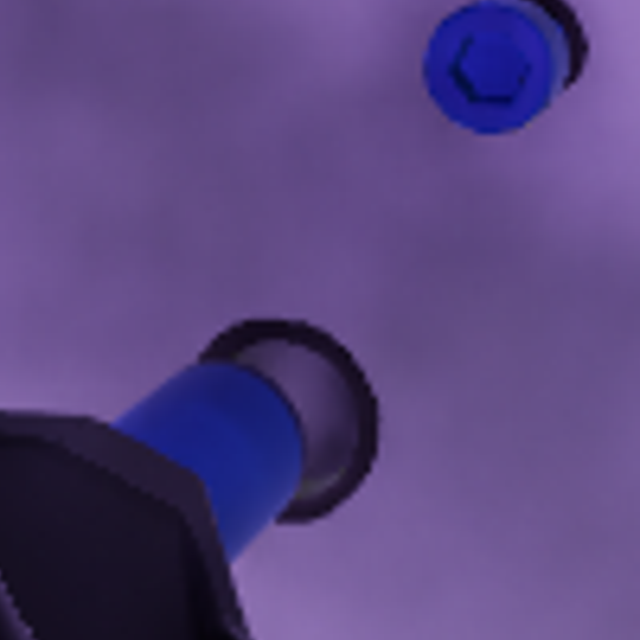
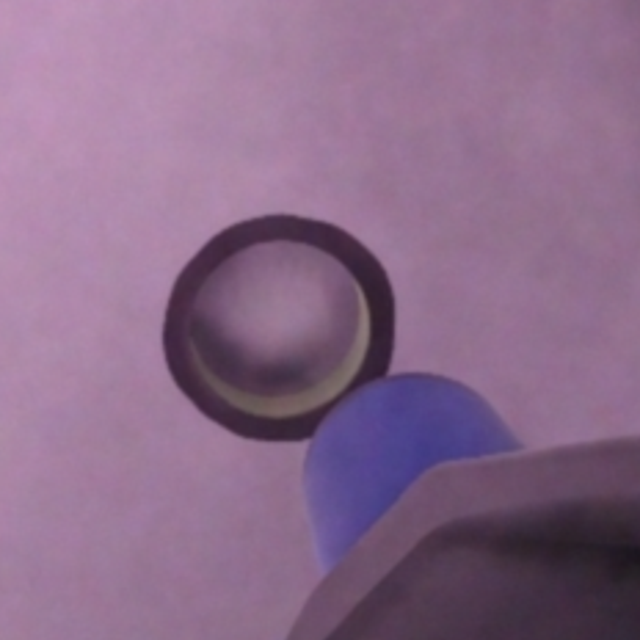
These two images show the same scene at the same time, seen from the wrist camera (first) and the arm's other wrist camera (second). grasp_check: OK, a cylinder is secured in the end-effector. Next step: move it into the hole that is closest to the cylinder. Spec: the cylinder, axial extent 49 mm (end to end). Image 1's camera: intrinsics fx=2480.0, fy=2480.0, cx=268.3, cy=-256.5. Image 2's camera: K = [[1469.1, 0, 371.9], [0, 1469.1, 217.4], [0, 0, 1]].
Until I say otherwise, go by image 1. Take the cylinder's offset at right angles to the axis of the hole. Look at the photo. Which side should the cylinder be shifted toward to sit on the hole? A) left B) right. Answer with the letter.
A
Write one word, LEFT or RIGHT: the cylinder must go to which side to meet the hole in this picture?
LEFT
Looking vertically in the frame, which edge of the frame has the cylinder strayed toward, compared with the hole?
The top edge
